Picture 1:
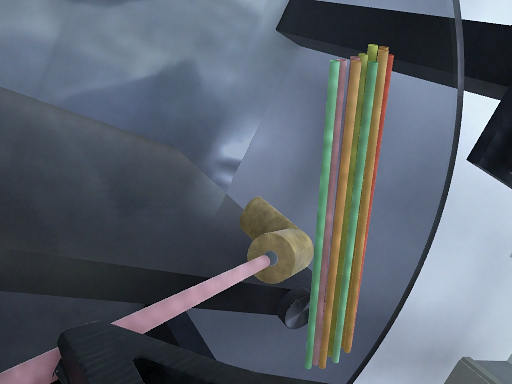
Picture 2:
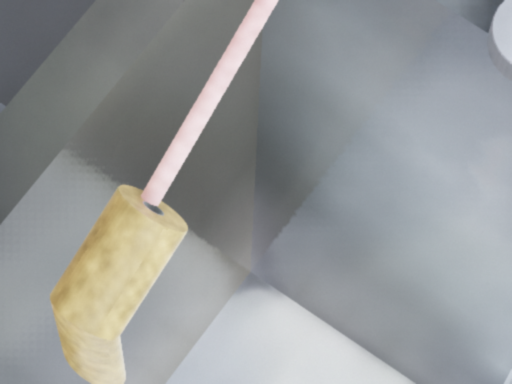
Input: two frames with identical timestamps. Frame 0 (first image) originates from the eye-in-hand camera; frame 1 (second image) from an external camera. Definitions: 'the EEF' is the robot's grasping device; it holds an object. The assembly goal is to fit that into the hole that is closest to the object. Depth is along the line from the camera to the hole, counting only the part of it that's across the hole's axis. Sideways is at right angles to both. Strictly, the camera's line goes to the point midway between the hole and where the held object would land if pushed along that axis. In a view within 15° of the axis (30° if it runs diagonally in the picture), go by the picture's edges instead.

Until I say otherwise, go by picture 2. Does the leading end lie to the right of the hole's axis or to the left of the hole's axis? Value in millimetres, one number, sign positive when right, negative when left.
-2.2

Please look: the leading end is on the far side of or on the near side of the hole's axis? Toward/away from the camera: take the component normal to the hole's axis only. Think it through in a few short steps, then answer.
Picture 2: leading end at (149, 200), hole at (153, 208)
Picture 1: leading end at (264, 261), hole at (270, 258)
Let g be the gap along the axis, d the offset away from picture 2's camera, and s the offset to the right in picture 2
s ≈ -2.2 mm
In picture 2 it looks 1.3 mm out along the axis: 0.96 g + 0.26 d = 1.3
In picture 1 it looks 3.3 mm out along the axis: 0.33 g + 0.76 d - 0.56 s = 3.3
Solving: g = 0.7 mm, d = 2.4 mm
Answer: far side

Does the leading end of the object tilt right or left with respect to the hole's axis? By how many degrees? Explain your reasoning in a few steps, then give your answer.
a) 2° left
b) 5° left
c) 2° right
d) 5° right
Leading end at (149, 200)
50 mm back along its center line: (234, 55)
If it were straight, that would be at (239, 59)
The difference has a component of 6.7 px left
At about 3.48 px/mm, that's 6.7 / 3.48 = 1.9 mm
Its rear end leans asin(1.9 / 50) = 2° that way, so its leading end points right
Answer: c
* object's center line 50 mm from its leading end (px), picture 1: (219, 283)
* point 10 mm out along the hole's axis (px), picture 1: (263, 260)
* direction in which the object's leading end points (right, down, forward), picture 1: [0.35, -0.02, 0.94]
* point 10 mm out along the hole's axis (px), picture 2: (171, 180)
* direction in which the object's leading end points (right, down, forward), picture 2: [-0.50, 0.83, 0.23]
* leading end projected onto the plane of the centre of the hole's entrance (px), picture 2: (148, 202)
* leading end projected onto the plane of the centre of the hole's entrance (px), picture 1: (264, 261)

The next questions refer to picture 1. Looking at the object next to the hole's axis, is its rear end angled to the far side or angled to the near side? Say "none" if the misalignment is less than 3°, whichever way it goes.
none
